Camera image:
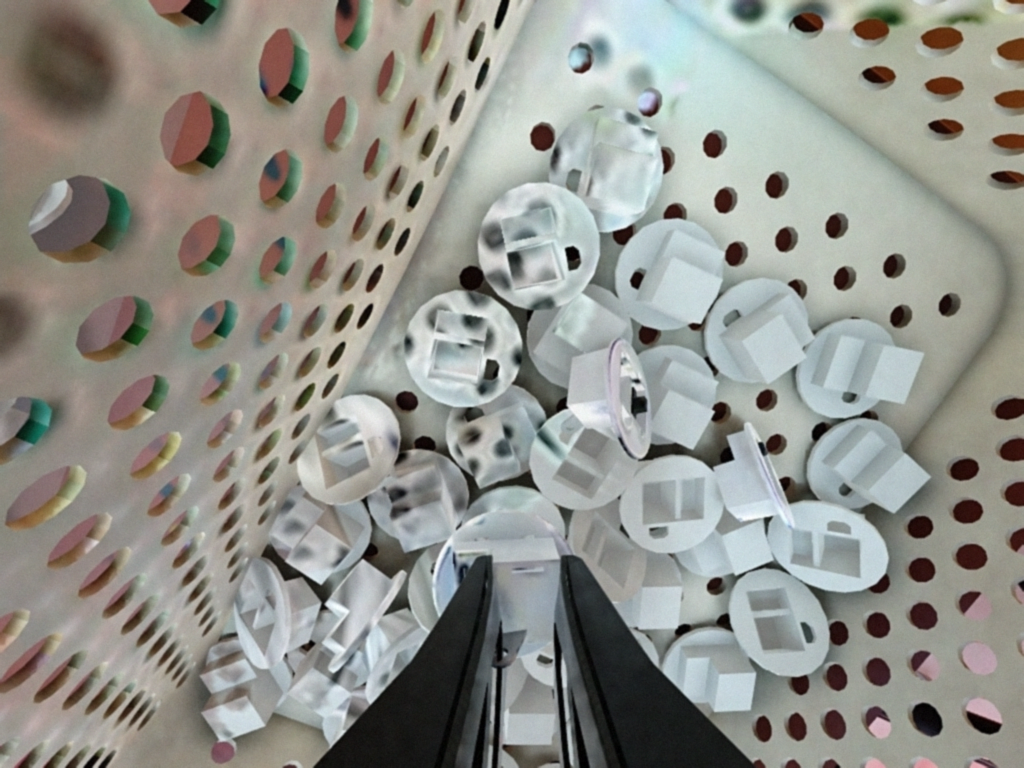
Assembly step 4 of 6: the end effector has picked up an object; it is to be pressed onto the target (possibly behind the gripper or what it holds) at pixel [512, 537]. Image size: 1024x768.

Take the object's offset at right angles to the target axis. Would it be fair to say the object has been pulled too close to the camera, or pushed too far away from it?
pulled
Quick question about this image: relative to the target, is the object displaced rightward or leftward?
It's displaced leftward.
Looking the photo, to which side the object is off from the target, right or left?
Left
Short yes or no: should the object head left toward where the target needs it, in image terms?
No
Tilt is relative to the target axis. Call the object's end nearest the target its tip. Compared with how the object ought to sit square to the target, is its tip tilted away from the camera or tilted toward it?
Away from the camera
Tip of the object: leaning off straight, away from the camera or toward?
Away
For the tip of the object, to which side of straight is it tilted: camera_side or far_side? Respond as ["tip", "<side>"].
["tip", "far_side"]
